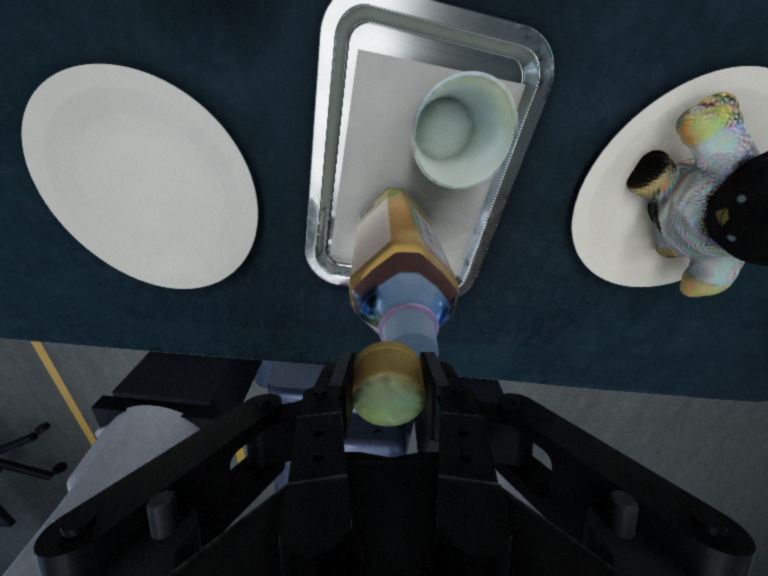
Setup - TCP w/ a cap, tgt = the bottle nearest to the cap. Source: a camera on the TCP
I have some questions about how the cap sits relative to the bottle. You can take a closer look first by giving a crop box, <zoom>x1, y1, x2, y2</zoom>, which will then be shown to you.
<zoom>280, 250, 480, 450</zoom>
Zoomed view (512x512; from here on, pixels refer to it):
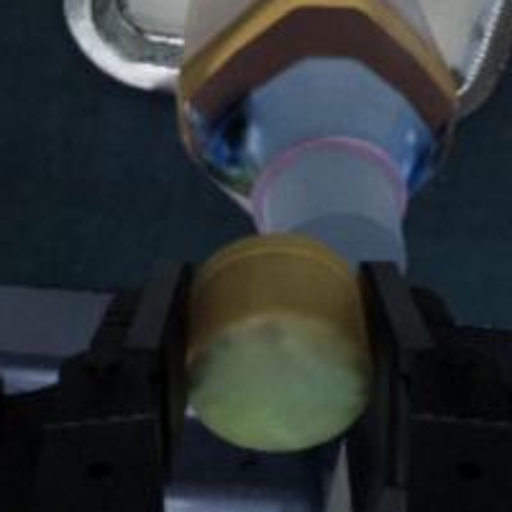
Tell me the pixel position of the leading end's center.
(275, 302)
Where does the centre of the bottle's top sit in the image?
(337, 266)
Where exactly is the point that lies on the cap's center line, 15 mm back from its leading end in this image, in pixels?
(276, 360)
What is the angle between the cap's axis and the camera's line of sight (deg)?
40
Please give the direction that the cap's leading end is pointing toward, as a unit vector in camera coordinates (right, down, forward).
[-0.01, -0.44, 0.90]
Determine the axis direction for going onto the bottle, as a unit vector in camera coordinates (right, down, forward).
[-0.01, -0.50, 0.86]
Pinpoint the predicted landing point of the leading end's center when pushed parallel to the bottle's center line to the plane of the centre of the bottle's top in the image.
(274, 270)
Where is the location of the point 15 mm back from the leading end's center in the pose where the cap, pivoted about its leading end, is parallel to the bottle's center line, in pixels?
(276, 365)
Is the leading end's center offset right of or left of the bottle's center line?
left
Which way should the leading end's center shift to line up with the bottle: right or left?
right
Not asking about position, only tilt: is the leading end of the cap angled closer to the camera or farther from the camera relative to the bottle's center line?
farther
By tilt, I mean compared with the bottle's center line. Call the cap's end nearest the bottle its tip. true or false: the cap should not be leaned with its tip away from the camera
true
